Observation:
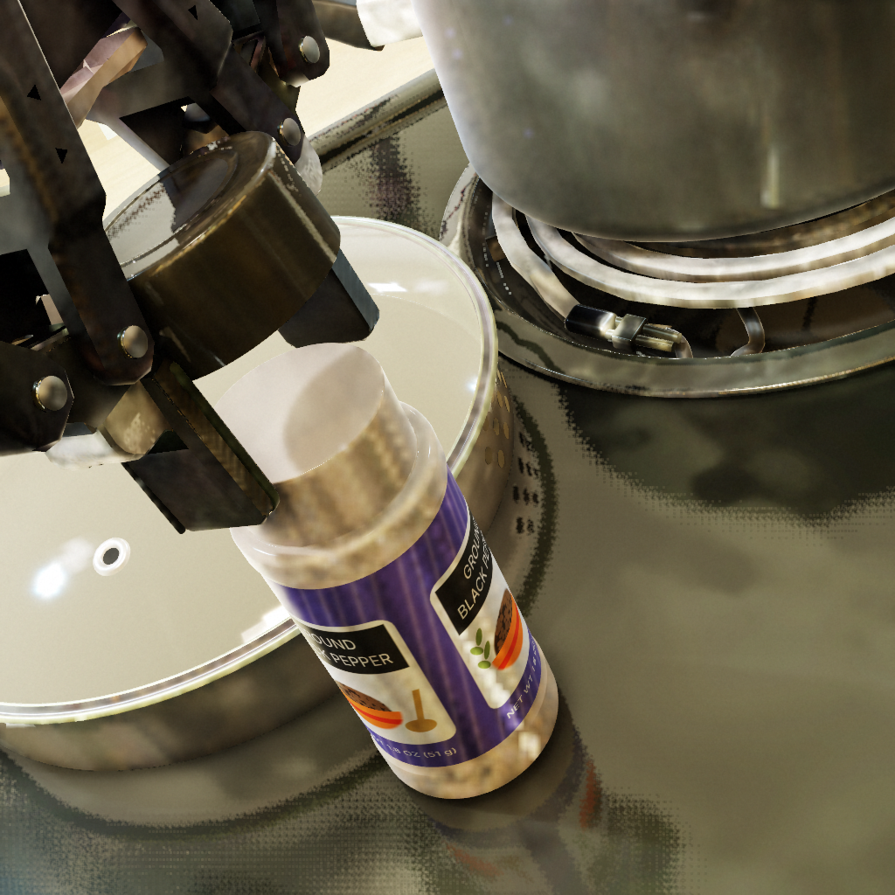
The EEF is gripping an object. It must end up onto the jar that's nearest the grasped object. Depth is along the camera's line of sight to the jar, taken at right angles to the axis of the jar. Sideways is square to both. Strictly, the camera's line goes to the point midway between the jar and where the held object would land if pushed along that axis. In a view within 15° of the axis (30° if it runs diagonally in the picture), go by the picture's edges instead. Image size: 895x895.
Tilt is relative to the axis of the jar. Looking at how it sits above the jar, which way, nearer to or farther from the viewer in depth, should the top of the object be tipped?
Toward the viewer
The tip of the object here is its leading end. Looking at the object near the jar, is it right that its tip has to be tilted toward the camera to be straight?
No
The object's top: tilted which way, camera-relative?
Away from the camera.
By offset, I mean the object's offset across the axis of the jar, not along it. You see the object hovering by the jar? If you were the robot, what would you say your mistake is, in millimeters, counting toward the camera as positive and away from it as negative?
-2 mm
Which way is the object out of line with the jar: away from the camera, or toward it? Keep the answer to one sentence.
It is out of line away from the camera.
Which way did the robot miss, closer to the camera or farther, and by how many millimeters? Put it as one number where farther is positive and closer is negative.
+2 mm
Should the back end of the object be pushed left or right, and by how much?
Right, 8.4°
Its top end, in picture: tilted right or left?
left
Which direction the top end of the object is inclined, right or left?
It is inclined to the left.
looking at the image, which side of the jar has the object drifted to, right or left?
right
